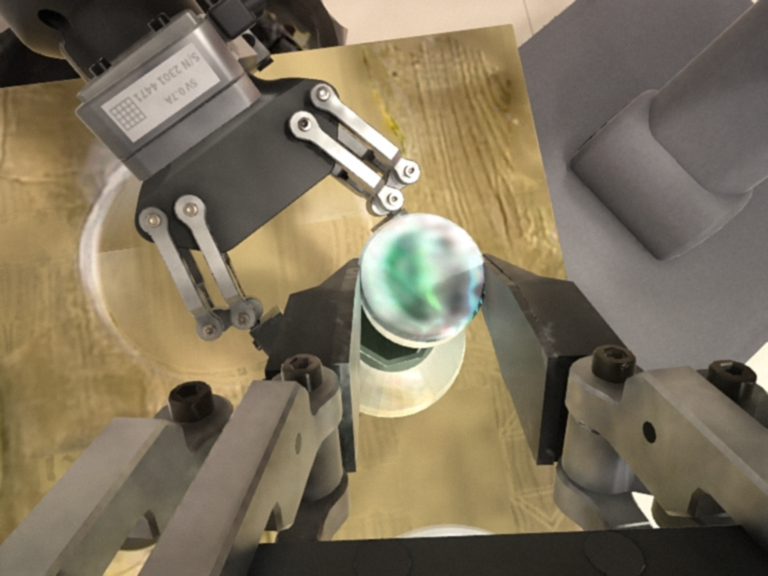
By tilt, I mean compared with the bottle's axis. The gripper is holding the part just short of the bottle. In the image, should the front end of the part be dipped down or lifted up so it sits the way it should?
up

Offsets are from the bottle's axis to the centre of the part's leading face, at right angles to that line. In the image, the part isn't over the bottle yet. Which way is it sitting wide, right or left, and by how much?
Right, 6.0 mm

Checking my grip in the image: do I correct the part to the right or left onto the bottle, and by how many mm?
Left, 6.0 mm

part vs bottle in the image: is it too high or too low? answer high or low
high

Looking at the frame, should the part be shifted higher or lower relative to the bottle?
Lower

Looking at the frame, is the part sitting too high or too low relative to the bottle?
Too high
